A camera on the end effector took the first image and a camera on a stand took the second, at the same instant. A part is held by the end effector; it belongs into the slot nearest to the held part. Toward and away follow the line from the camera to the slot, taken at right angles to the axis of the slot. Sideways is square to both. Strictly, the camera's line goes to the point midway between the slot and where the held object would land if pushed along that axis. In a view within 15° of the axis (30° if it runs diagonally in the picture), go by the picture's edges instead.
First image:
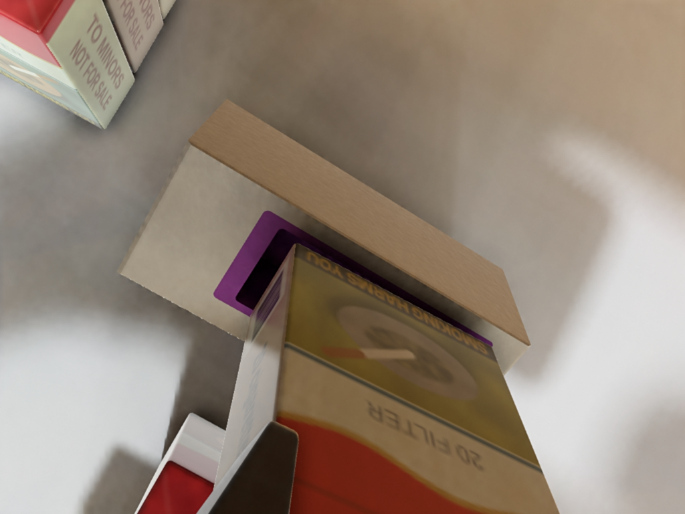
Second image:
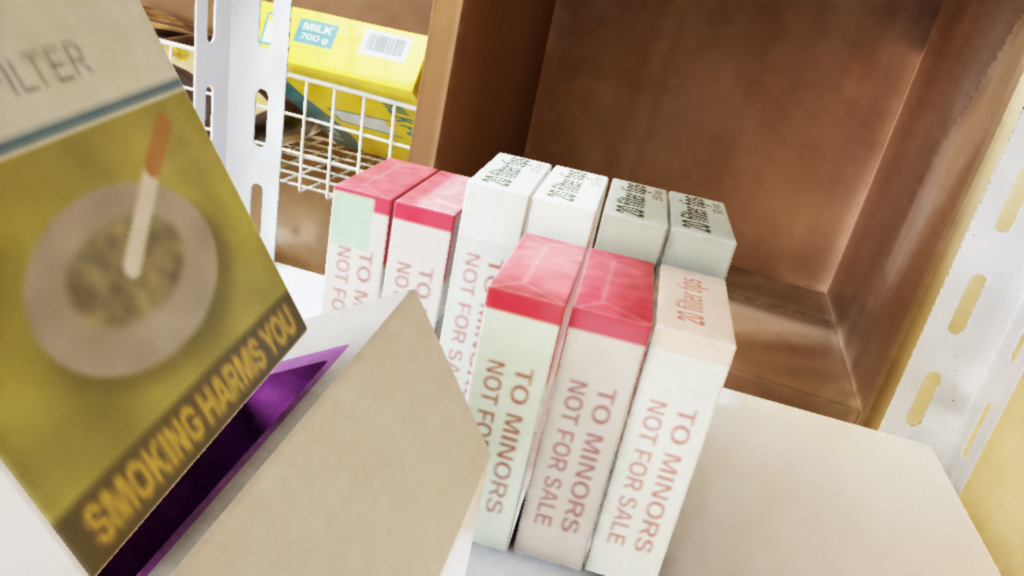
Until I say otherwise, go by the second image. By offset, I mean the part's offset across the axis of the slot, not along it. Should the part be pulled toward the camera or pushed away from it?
pushed
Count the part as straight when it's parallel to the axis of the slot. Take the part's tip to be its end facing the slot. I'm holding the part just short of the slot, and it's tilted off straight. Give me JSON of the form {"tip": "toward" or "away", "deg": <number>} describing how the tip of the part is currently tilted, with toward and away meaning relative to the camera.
{"tip": "away", "deg": 4}
